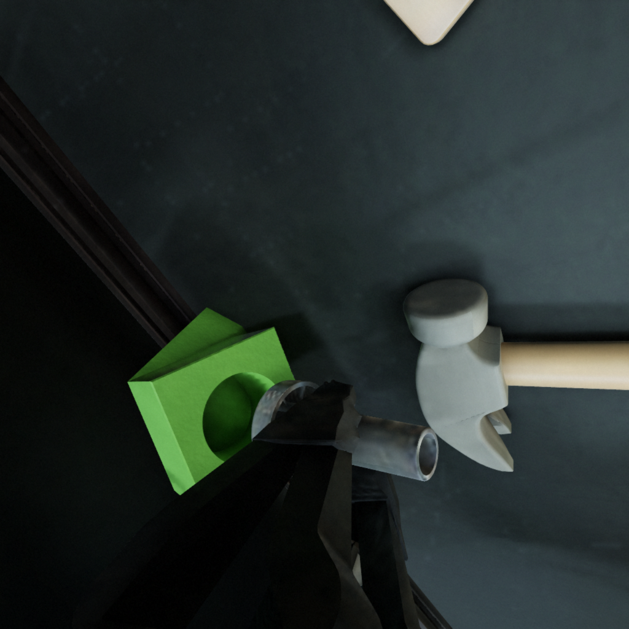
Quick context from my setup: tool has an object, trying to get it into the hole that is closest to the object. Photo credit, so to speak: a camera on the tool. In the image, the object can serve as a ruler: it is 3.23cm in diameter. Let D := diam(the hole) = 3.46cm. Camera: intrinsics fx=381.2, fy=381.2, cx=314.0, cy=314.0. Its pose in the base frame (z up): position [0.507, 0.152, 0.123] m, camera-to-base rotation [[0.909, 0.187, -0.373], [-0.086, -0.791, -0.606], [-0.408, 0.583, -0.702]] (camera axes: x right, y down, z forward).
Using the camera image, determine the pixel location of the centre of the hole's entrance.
[247, 417]

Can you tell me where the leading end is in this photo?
[283, 423]

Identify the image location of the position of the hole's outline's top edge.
[256, 373]

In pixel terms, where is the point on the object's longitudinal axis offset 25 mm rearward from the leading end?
[337, 435]

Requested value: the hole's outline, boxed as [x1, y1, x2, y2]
[202, 372, 285, 465]

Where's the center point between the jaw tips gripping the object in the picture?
[348, 401]

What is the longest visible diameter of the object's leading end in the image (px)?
91 px

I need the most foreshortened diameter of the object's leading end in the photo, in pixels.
61 px

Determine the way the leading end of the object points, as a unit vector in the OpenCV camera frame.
[-0.75, 0.04, 0.66]

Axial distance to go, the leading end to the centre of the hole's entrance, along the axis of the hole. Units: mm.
14 mm

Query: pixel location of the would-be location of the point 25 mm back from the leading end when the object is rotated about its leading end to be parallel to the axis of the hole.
[323, 430]

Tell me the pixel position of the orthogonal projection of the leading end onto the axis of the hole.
[263, 420]

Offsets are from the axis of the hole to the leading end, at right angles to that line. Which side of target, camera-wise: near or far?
Far.

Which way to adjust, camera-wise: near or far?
Near.

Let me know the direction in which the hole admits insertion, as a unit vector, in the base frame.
[-0.79, -0.56, -0.25]

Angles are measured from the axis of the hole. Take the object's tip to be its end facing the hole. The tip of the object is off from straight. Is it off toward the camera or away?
toward

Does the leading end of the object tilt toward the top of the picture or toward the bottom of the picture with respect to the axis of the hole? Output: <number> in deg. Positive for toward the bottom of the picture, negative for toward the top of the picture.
-1

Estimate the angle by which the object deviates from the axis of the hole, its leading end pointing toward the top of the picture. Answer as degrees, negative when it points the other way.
1

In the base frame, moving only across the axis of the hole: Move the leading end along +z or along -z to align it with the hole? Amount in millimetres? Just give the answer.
+z, 4 mm

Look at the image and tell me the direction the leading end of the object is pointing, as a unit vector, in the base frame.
[-0.92, -0.37, -0.13]

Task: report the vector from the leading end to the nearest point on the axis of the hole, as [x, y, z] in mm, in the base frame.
[-4.8, 4.9, 4.2]

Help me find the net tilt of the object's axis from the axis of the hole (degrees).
15°
